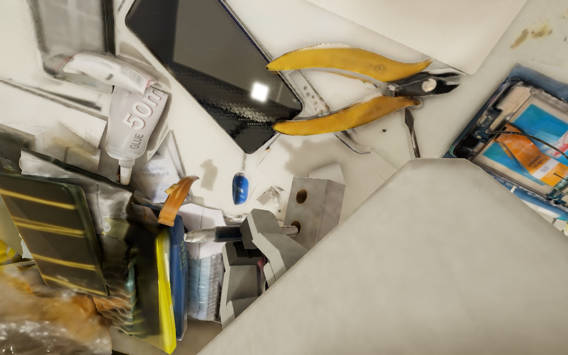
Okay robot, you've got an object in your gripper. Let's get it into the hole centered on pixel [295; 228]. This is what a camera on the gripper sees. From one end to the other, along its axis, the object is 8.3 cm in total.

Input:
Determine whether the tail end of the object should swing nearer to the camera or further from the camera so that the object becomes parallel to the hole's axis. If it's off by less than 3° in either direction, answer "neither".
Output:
Further

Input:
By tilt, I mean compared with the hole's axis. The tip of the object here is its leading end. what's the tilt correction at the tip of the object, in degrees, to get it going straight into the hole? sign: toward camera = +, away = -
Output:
+5.1°

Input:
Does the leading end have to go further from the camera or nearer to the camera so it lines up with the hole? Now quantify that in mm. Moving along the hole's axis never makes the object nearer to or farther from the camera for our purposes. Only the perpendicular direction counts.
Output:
Further, 12.4 mm

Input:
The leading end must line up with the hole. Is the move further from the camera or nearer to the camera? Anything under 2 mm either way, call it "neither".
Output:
Further

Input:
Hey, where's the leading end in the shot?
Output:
(295, 230)

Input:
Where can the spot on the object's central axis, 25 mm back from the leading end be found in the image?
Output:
(270, 232)

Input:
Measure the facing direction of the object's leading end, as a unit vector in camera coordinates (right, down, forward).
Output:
[0.70, 0.13, 0.70]

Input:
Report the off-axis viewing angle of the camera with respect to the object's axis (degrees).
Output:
41.8°

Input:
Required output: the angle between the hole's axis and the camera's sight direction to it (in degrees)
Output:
46.6°

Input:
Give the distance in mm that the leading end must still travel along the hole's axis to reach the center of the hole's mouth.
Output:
11.4 mm

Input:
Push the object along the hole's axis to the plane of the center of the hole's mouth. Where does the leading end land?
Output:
(305, 231)
